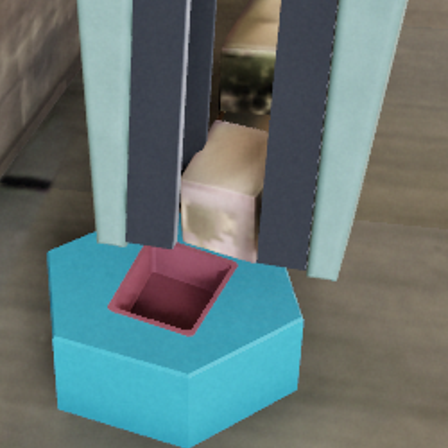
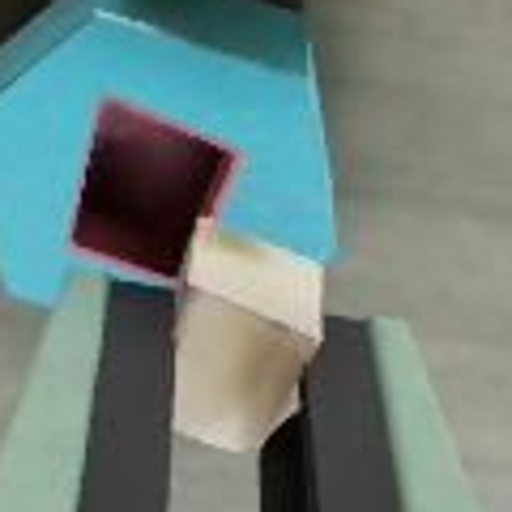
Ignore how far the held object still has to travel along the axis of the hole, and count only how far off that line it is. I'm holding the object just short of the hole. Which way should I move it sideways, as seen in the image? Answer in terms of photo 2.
Left.
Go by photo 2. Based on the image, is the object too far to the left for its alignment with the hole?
No
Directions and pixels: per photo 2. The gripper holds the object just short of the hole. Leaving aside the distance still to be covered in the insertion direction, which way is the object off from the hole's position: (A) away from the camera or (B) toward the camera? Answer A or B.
A
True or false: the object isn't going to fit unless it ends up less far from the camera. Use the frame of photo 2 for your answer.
True
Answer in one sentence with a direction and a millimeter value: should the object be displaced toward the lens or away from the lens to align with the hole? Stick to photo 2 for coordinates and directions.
It should be displaced 1.8 mm toward the lens.
